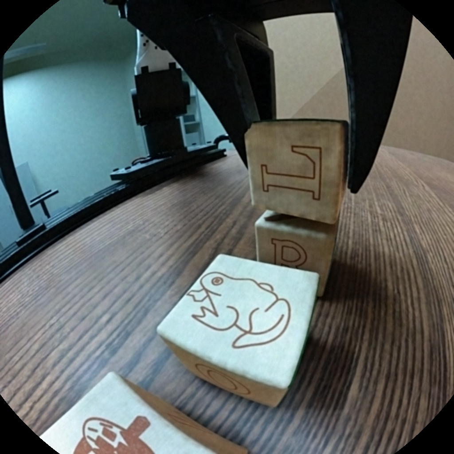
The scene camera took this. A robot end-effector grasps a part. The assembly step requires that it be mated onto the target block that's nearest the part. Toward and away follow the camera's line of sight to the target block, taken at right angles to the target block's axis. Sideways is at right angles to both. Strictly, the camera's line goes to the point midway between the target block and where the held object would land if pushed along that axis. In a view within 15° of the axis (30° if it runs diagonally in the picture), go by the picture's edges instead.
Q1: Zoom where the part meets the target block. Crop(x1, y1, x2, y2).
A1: crop(190, 80, 380, 270)
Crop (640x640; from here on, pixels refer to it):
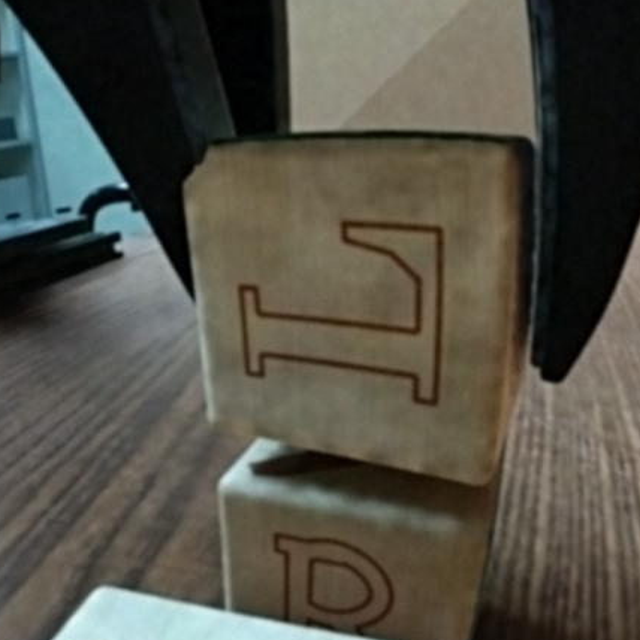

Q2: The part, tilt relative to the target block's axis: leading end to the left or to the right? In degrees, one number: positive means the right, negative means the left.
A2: 0

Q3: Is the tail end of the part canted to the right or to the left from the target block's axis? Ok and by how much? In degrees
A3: 0°

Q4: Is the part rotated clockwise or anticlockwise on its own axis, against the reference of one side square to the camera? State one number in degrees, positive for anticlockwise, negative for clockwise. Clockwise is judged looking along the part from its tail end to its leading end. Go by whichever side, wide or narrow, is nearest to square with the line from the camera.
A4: -17

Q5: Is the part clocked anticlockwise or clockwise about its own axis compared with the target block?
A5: clockwise

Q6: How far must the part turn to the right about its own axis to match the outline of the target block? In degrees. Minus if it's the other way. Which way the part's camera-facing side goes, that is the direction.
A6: 5

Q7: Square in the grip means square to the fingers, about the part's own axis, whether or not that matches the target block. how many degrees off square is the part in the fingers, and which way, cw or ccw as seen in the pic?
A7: 6° cw

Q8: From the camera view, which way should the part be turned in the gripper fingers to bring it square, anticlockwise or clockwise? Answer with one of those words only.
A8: anticlockwise

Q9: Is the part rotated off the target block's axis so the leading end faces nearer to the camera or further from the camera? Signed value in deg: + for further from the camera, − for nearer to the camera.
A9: 1

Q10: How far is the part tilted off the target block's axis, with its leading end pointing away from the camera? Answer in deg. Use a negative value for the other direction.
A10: 1

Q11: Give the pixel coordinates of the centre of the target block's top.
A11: [381, 441]

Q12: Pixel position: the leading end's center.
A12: [383, 402]

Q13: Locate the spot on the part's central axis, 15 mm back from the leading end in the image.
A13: [384, 271]

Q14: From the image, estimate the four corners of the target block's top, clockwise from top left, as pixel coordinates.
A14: [302, 383], [510, 411], [495, 531], [212, 479]

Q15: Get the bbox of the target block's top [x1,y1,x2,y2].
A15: [212, 383, 510, 531]

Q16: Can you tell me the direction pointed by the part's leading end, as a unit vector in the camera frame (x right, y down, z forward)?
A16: [0.14, 0.85, 0.51]

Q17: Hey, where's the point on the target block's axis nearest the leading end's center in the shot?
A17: [382, 400]

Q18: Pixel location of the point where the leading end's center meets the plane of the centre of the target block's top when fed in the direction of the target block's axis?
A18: [381, 442]

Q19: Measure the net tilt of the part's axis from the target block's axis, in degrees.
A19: 1
